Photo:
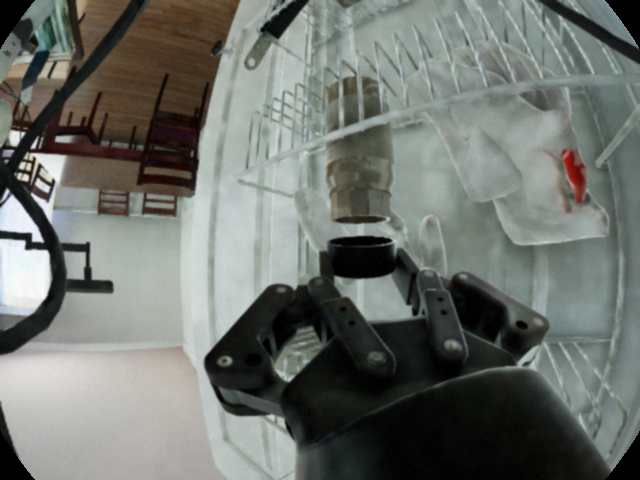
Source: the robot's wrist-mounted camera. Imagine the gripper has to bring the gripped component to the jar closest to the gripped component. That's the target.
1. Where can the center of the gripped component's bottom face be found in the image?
(361, 240)
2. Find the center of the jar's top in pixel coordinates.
(360, 220)
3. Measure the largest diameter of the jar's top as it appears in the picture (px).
59
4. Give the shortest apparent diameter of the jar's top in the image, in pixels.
8
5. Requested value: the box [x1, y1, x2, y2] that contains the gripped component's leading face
[326, 235, 396, 246]
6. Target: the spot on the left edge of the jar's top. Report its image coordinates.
(330, 220)
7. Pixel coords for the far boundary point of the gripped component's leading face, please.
(361, 235)
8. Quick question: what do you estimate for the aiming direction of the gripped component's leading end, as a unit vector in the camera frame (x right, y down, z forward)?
[-0.04, -0.99, -0.15]
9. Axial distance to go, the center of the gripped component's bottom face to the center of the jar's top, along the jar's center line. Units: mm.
13.4 mm
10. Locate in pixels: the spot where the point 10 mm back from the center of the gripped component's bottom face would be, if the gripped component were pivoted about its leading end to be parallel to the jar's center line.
(361, 256)
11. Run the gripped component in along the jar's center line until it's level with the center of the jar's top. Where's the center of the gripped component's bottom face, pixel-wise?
(360, 219)
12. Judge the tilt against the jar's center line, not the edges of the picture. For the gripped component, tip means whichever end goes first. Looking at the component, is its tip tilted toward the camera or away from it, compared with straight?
toward
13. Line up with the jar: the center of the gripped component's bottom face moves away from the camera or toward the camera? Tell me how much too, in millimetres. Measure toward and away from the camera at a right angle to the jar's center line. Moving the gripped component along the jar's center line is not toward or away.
Can't tell exactly from this view: probably between 11.0 mm toward and 9.0 mm away. I'd look again from closer, or from another side.
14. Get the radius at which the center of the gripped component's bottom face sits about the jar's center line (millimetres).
2.6
